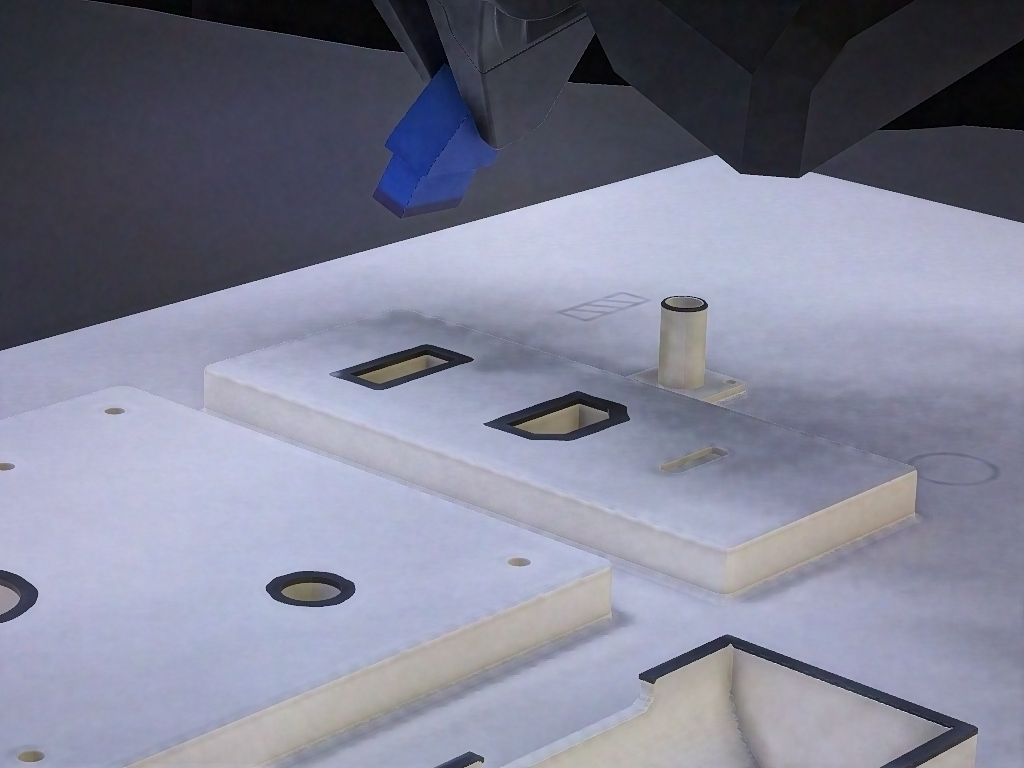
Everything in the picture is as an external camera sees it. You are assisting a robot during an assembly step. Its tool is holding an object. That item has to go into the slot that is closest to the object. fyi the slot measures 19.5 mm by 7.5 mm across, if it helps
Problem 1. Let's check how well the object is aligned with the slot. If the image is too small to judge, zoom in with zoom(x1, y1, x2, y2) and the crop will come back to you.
zoom(170, 0, 660, 490)
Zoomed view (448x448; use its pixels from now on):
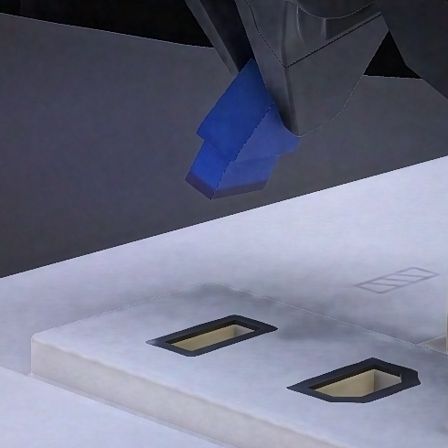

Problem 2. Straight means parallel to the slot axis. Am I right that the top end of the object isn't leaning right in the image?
No

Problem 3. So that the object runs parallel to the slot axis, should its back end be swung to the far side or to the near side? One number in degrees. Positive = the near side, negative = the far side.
-9

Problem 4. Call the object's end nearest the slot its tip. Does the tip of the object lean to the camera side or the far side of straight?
It leans to the far side, by 9°.

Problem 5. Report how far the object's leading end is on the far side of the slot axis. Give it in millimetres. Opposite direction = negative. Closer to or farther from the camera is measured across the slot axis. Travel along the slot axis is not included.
4.5

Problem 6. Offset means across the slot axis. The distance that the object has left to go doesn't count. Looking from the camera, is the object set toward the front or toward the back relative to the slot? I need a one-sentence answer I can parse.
It is set toward the back.

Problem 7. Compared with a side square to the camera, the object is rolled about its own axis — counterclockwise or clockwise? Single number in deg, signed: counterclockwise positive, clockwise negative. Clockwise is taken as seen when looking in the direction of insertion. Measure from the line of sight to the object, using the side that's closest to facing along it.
-26

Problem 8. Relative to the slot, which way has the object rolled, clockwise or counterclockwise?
Counterclockwise

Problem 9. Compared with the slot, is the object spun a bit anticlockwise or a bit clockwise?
anticlockwise

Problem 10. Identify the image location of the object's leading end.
(224, 184)

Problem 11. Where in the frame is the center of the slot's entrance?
(213, 335)

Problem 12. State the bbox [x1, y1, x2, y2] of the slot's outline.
[162, 319, 263, 351]

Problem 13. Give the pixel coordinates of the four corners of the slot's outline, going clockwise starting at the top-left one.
(162, 341), (234, 319), (263, 328), (191, 351)

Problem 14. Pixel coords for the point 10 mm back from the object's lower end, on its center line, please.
(246, 140)

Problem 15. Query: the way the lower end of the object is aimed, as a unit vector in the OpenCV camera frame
[-0.43, 0.80, 0.41]

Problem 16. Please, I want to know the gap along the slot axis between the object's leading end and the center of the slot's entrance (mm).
28.3

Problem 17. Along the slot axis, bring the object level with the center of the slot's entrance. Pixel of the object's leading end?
(222, 327)

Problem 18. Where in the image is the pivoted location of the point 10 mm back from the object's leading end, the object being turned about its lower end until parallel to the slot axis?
(225, 133)
